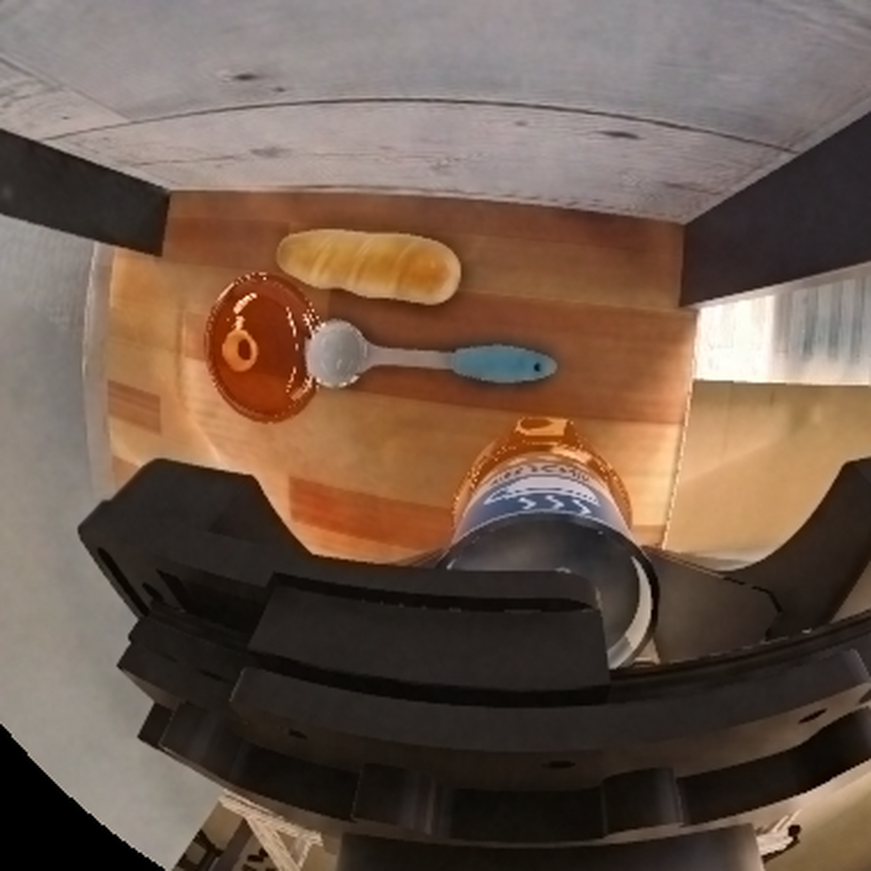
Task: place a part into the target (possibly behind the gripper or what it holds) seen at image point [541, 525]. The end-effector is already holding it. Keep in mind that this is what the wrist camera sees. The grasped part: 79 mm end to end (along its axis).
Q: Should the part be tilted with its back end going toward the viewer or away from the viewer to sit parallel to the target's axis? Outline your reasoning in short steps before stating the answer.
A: If it were straight, the part would be seen about 26° from end-on
It's seen about 21° from end-on
Its back end leans 26 - 21 = 5° toward the viewer, so its leading end points away from the viewer
Answer: away
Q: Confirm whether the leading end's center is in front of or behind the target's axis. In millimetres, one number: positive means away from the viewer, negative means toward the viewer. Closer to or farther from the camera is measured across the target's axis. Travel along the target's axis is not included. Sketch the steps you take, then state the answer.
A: Leading end at [541, 521], target at [541, 525]
Gap along the axis ≈ 8.3 mm
Pushed straight in, it lands at [541, 513]
Its miss has a component of 11.7 px toward the viewer
Scale that way ≈ 1.9 px/mm
Offset = 11.7 / 1.9 = 6.2 mm
Answer: -6.2
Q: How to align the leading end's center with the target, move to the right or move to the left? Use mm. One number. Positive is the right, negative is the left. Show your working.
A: Leading end at [541, 521], target at [541, 525]
Gap along the axis ≈ 8.3 mm
Pushed straight in, it lands at [541, 513]
Its miss has a component of 0.5 px to the right
Scale that way ≈ 2.18 px/mm
Offset = 0.5 / 2.18 = 0.2 mm
Answer: -0.2
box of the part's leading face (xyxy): [468, 451, 615, 583]
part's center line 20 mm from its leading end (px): [542, 538]
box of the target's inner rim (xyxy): [454, 444, 627, 594]
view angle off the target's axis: 26°
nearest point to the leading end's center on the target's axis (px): [541, 533]
